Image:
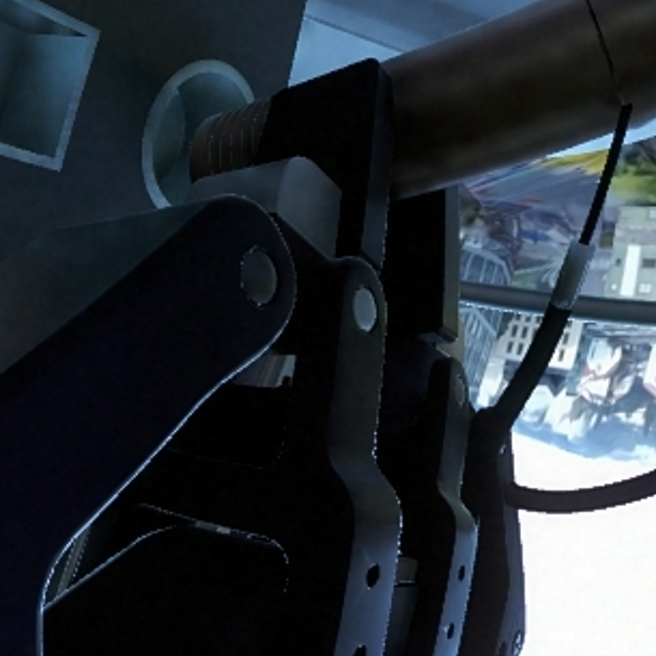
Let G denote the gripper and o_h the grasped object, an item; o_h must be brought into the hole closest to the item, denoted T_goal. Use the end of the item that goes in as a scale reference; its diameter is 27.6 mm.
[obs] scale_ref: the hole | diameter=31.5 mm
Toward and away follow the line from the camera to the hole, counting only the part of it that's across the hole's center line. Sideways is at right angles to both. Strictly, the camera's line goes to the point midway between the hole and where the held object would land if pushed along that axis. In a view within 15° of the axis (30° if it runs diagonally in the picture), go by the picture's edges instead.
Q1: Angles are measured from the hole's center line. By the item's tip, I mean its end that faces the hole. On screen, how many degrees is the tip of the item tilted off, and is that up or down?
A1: 22°, down
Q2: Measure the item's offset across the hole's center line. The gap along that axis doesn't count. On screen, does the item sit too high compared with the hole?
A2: No
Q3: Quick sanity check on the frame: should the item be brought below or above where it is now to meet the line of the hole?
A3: Above
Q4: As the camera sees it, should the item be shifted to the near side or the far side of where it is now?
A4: the near side
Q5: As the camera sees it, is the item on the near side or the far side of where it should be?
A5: the far side
